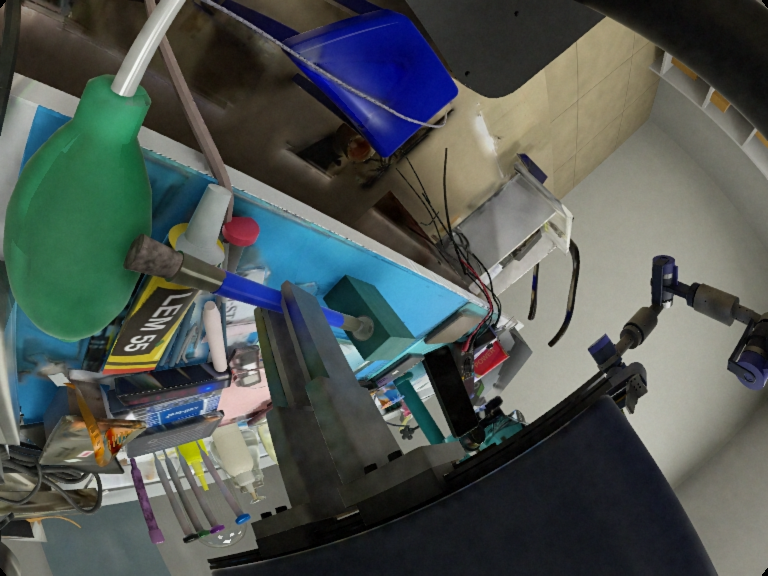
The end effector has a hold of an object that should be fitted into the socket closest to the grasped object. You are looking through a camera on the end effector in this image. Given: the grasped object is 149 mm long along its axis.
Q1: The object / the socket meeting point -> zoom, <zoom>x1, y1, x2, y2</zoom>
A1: <zoom>290, 270, 390, 370</zoom>
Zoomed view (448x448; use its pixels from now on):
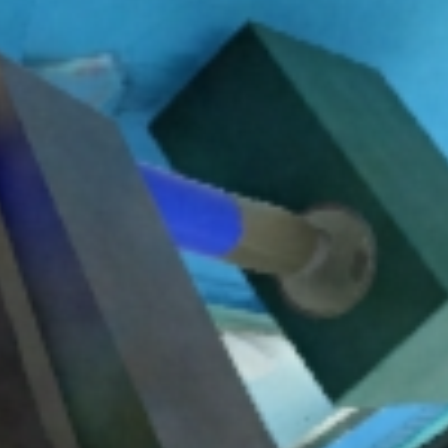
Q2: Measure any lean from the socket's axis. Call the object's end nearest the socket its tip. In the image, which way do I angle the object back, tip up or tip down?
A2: Tip up
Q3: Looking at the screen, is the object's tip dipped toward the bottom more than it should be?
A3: Yes
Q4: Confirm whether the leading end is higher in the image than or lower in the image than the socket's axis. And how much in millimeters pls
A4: higher, 0.9 mm
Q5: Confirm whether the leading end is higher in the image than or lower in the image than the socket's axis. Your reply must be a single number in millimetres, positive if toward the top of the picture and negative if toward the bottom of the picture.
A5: 0.9
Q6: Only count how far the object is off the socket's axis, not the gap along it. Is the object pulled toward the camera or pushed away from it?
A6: pushed
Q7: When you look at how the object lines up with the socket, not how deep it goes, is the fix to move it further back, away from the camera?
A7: No
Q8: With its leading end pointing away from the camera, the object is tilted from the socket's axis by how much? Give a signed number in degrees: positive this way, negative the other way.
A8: 5
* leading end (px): x=306, y=251
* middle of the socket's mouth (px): x=323, y=260
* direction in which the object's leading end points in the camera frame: [0.36, 0.23, 0.90]
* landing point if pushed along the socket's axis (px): x=312, y=252
